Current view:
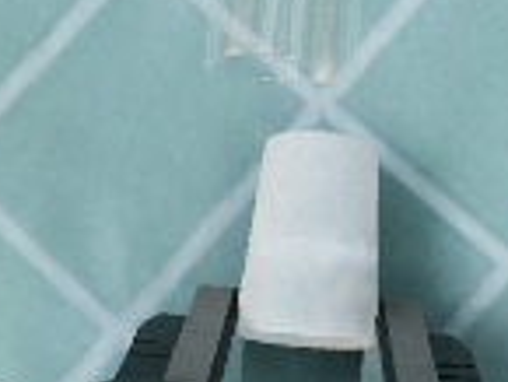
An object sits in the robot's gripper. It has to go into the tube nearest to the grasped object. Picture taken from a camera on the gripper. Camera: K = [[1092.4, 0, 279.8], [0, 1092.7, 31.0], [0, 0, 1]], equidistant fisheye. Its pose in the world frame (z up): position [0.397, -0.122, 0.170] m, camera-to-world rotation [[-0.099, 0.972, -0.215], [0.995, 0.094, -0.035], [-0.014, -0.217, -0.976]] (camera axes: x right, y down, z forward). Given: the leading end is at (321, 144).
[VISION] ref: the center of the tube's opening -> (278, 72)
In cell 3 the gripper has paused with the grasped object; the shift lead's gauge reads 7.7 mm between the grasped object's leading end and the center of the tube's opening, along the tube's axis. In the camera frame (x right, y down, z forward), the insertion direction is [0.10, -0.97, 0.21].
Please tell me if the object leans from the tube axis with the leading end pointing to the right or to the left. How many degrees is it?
0 degrees
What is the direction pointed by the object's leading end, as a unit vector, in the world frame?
[-0.99, -0.01, -0.15]
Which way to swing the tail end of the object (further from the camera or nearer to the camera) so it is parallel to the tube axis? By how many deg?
9 degrees further
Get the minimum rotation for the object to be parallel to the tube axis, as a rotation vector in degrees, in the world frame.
[0, 9, -1]
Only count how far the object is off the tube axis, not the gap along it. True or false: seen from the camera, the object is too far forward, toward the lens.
False
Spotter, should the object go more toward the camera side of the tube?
Yes
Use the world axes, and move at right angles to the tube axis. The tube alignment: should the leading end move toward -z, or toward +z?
+z
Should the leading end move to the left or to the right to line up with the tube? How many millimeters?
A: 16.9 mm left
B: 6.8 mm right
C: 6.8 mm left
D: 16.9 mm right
C
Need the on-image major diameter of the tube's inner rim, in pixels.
136
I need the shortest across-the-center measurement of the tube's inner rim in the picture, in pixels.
24
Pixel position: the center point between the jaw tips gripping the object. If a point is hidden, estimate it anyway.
(302, 374)
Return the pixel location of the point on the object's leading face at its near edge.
(324, 129)
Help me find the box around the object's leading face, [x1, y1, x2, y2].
[265, 128, 377, 159]
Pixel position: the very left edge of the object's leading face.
(265, 139)
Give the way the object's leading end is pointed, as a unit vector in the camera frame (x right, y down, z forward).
[0.09, -0.93, 0.36]
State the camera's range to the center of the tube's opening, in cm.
14.5 cm
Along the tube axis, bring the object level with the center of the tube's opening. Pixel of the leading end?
(326, 92)
